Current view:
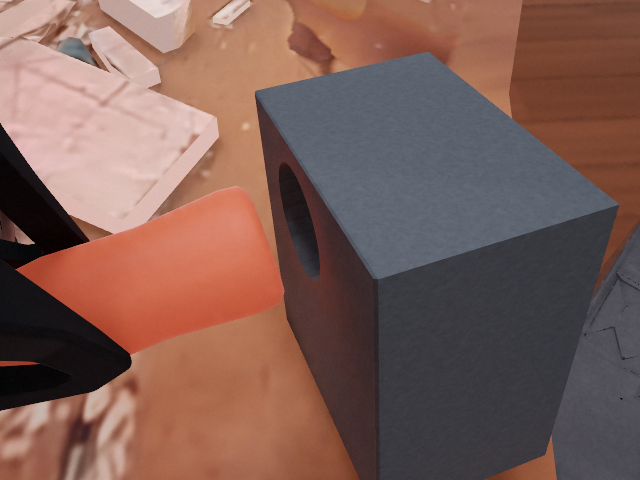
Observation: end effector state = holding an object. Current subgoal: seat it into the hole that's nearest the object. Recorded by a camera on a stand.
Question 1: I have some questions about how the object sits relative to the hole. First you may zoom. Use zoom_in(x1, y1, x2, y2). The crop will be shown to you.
zoom_in(40, 10, 430, 400)
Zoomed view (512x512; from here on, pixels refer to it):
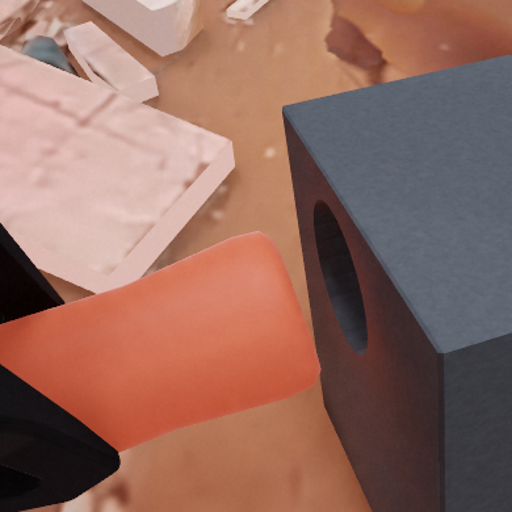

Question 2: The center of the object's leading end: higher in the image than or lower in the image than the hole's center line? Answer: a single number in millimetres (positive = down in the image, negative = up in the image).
+3.0

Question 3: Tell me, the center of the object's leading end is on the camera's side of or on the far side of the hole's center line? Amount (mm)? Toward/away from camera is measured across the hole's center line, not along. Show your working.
Leading end at [296, 304], hole at [339, 278]
Gap along the axis ≈ 11.8 mm
Pushed straight in, it lands at [352, 289]
Its miss has a component of 9.9 px towards the camera
Scale that way ≈ 0.99 px/mm
Offset = 9.9 / 0.99 = 10.0 mm
So: Camera's side, 10.0 mm

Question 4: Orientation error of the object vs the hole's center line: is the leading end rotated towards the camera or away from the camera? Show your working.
If it were straight, the object would be seen about 82° from end-on
It's seen about 88° from end-on
Its rear end leans 88 - 82 = 6° away from the camera, so its leading end points towards the camera
So: Towards

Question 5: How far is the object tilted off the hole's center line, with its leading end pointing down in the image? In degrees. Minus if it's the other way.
-4

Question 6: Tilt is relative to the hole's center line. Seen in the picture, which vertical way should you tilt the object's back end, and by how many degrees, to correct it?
Up, 4°
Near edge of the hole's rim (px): [356, 272]
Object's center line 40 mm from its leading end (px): [103, 374]
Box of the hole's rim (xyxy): [313, 199, 367, 355]
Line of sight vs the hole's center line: 78°
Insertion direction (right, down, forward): [0.94, -0.27, 0.23]
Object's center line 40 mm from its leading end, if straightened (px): [95, 362]
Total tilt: 7°
